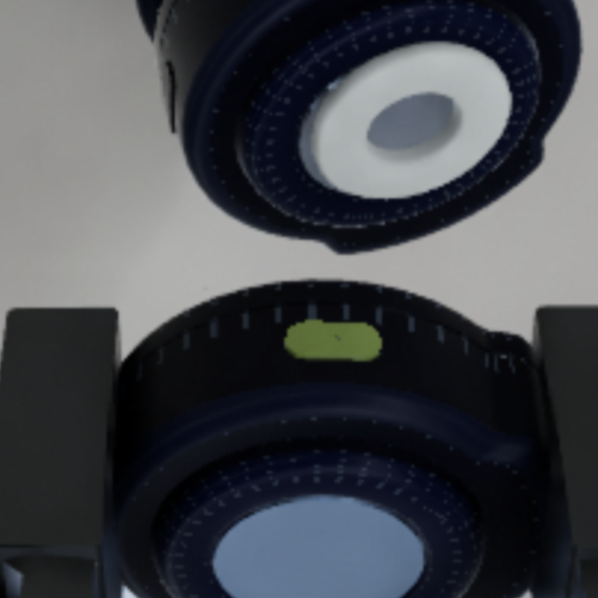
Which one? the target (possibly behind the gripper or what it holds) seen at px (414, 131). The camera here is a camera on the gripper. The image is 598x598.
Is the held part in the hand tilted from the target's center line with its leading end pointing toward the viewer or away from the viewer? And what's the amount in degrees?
away, 7°

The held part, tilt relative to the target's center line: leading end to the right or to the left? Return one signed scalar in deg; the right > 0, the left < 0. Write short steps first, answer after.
Leading end at (327, 419)
10 mm back along its center line: (331, 536)
If it were straight, that would be at (367, 536)
The difference has a component of 33.0 px to the left
At about 15.08 px/mm, that's 33.0 / 15.08 = 2.2 mm
Its back end leans asin(2.2 / 10) = 13° that way, so its leading end points to the right
=> 13

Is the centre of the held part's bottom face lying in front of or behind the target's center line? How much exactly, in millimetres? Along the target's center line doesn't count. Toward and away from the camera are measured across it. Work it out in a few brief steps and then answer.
Leading end at (327, 419), target at (414, 131)
Gap along the axis ≈ 14.4 mm
Pushed straight on, it lands at (274, 264)
Its miss has a component of 73.3 px away from the viewer
Scale that way ≈ 8.95 px/mm
Offset = 73.3 / 8.95 = 8.2 mm
=> behind, 8.2 mm

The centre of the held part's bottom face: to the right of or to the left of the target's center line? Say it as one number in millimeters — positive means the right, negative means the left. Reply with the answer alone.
-12.6

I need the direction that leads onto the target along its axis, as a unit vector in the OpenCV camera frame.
[-0.23, -0.79, 0.57]

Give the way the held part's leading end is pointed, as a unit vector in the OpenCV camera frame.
[0.01, -0.78, 0.62]

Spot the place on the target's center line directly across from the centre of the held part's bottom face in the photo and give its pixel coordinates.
(478, 287)
